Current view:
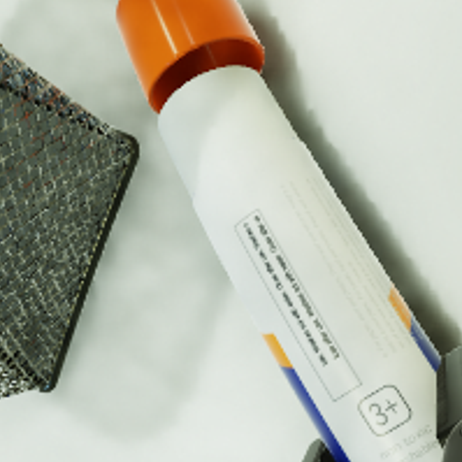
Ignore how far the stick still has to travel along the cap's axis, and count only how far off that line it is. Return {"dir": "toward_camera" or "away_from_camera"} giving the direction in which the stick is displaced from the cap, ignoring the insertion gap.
{"dir": "away_from_camera"}
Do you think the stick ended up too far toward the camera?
No
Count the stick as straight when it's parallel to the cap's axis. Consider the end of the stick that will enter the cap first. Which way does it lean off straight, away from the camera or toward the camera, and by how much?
Away from the camera, 3°
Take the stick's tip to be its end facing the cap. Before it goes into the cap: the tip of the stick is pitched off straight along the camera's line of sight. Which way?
Away from the lens
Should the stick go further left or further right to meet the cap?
right
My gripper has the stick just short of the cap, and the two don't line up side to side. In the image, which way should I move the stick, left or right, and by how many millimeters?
Right, 1.8 mm
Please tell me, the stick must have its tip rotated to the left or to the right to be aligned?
To the right.
